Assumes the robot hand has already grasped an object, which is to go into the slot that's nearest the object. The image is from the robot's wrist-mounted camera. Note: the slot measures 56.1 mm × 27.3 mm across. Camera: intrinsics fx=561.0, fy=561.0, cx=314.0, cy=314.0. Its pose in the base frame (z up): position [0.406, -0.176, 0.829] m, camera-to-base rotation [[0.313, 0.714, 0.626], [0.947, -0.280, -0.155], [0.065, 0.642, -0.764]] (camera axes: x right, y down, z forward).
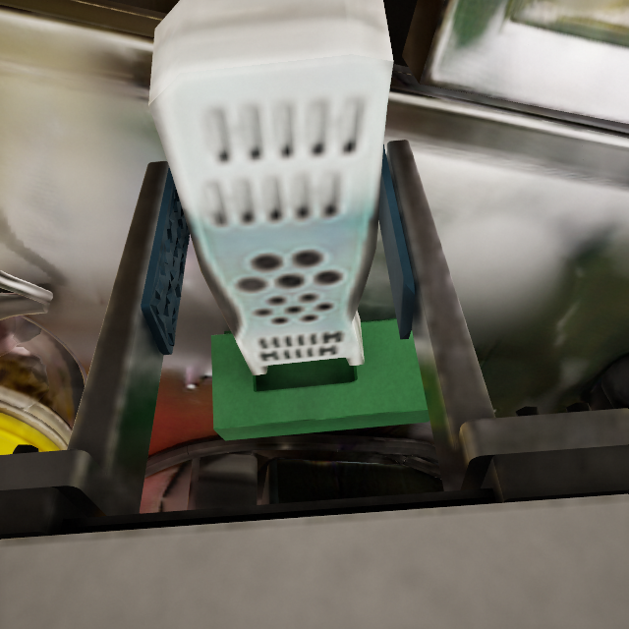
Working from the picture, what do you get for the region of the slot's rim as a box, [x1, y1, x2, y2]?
[250, 334, 359, 392]
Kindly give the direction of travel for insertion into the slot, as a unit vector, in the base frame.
[0.84, -0.24, -0.48]
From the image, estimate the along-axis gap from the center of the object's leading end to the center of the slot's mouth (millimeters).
26.9
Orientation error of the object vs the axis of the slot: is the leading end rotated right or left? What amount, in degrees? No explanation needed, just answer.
1° right
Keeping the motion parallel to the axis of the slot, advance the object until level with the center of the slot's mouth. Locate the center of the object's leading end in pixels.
[307, 362]
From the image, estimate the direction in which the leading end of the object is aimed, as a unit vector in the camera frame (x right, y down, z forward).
[0.03, 0.44, 0.90]
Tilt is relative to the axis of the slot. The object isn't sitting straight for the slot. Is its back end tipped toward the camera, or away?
Away
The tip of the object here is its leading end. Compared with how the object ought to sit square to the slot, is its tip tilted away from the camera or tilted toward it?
Toward it
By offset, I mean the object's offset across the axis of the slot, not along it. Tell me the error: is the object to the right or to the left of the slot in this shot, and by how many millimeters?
To the right, 1.8 millimeters
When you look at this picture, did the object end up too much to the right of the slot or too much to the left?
right
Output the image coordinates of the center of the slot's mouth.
[304, 362]
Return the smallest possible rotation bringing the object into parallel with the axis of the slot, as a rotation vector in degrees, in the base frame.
[1, 5, -1]
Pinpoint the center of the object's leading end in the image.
[306, 347]
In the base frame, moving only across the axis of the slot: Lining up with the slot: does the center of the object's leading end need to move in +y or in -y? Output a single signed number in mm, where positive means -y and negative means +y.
+1.7
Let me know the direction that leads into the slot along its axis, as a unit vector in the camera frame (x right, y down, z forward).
[0.00, 0.36, 0.93]
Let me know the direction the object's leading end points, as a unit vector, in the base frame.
[0.88, -0.23, -0.41]
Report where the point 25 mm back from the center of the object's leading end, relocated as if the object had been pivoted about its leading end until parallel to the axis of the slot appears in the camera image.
[306, 330]
